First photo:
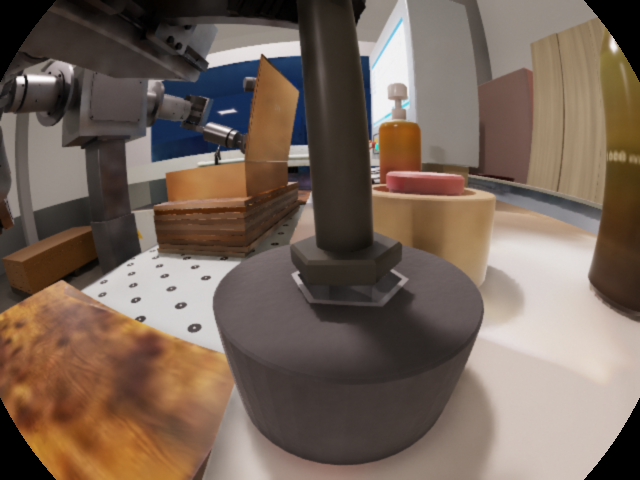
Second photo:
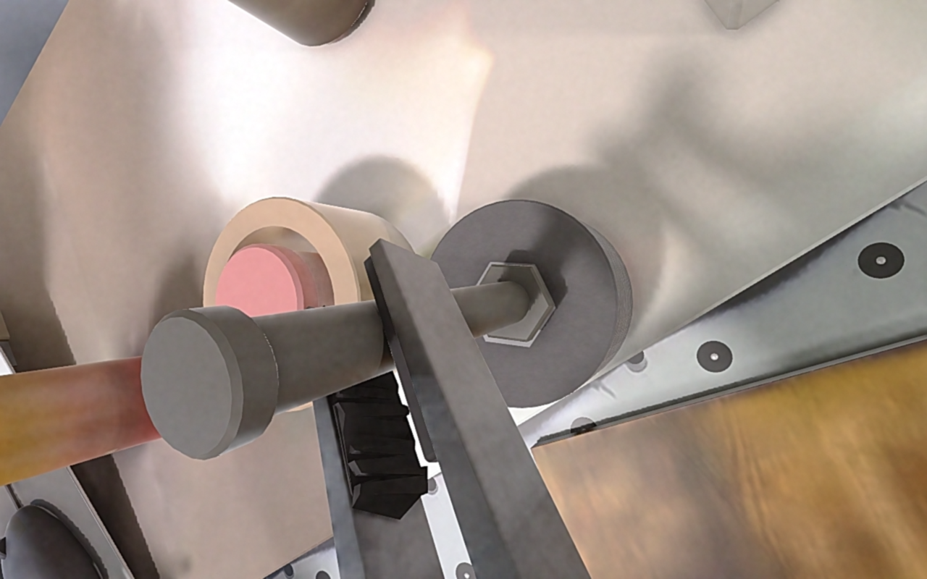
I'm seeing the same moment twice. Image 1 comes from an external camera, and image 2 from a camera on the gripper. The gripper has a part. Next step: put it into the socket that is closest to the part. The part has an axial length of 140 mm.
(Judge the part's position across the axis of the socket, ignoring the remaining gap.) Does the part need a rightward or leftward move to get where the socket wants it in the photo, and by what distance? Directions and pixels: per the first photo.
Rightward, 1.2 mm
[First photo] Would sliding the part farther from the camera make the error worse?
No
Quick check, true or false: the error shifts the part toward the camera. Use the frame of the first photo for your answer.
True
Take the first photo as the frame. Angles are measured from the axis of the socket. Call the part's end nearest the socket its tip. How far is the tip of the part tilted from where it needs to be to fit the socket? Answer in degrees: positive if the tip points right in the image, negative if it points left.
+3°
